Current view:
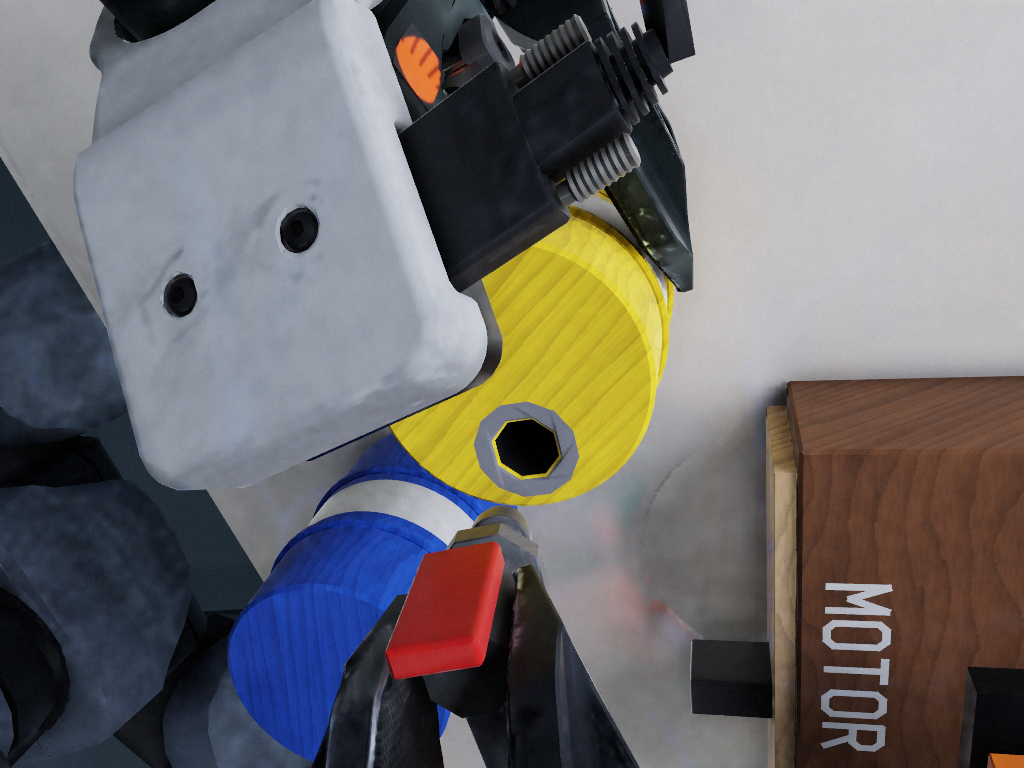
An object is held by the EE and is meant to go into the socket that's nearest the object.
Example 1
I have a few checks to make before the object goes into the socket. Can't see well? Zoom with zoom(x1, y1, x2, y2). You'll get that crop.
zoom(340, 290, 700, 650)
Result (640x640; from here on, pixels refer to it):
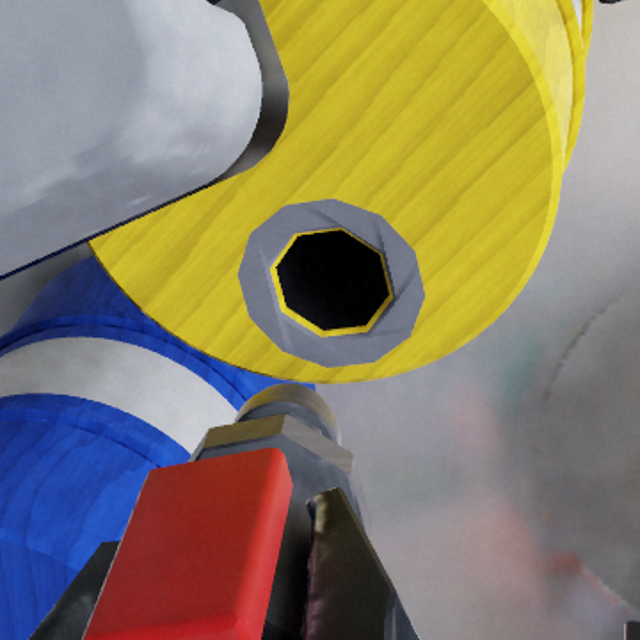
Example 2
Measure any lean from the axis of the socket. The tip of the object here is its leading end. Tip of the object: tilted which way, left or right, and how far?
4° to the left
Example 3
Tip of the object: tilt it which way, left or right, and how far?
4° to the right
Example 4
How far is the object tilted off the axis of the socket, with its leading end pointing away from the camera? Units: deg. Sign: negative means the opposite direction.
8
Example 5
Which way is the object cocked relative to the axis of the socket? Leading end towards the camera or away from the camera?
Away
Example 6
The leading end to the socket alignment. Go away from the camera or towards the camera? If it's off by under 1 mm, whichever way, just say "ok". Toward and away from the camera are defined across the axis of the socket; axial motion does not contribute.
Towards
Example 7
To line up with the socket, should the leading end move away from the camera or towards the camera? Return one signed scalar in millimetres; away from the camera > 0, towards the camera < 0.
-8.7
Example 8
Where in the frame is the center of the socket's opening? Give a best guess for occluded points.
[331, 285]
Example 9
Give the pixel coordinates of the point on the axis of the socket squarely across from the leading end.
[302, 354]
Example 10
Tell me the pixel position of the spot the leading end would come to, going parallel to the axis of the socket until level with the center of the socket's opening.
[319, 347]
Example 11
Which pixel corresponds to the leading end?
[290, 421]
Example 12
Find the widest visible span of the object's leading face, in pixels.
93 px
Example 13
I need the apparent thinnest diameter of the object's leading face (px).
83 px
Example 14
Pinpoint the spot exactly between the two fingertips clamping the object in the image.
[242, 521]
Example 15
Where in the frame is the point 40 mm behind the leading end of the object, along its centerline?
[244, 619]
